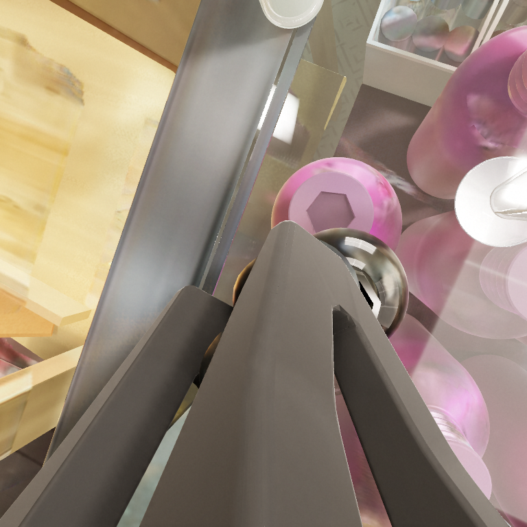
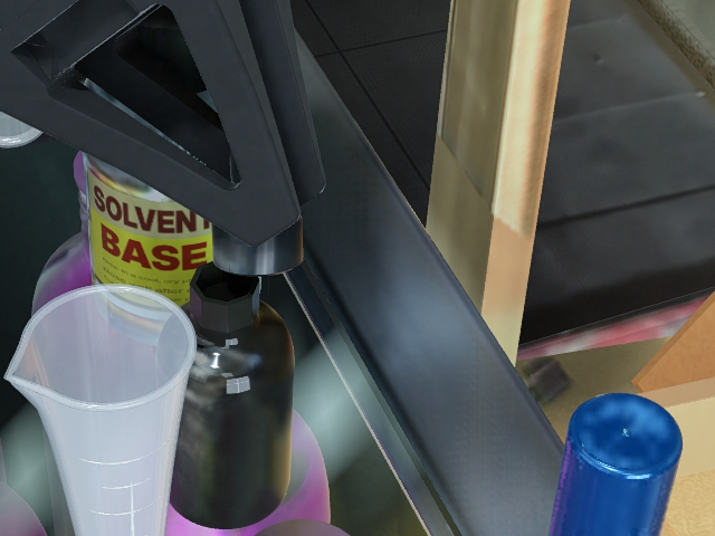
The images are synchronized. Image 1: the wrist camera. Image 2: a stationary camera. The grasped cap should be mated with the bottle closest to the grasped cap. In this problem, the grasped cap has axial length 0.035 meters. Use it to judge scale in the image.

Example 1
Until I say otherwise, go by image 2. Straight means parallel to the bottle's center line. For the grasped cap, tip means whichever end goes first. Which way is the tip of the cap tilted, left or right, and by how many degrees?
Right, 2.1 degrees
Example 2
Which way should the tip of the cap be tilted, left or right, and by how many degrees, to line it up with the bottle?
Left, 2.1 degrees
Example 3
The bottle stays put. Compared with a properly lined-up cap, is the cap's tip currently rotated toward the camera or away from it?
The tip is rotated 23.0° toward the camera.
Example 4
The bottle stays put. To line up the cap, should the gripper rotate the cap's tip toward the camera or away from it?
Rotate the tip 23.0° away from the camera.
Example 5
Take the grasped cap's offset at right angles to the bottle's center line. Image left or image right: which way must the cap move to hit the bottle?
Image left
